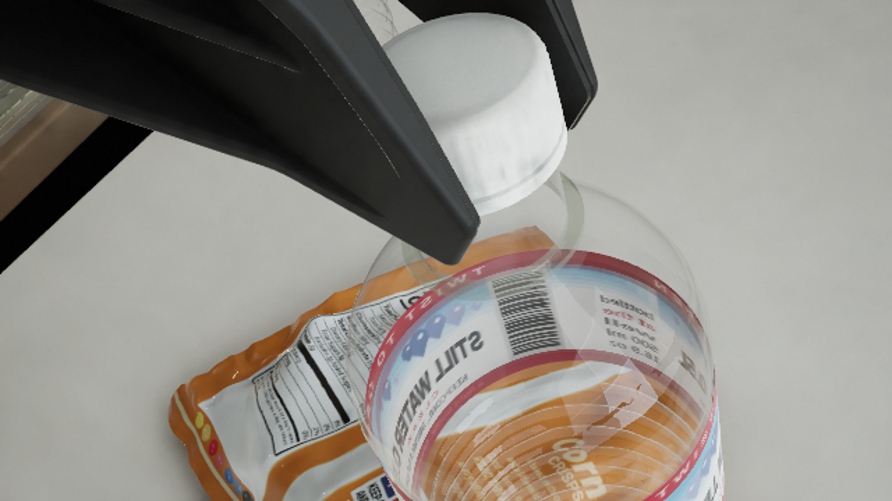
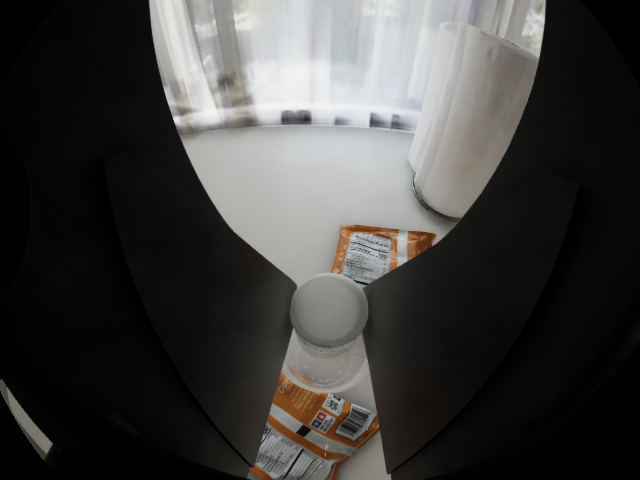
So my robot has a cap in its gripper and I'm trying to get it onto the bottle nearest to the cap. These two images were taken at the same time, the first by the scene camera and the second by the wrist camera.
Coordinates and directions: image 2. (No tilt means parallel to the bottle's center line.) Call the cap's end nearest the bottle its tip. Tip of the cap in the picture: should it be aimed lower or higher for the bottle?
lower
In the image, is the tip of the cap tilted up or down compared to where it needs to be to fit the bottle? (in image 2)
up
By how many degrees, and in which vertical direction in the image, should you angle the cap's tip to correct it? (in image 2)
1.6° down
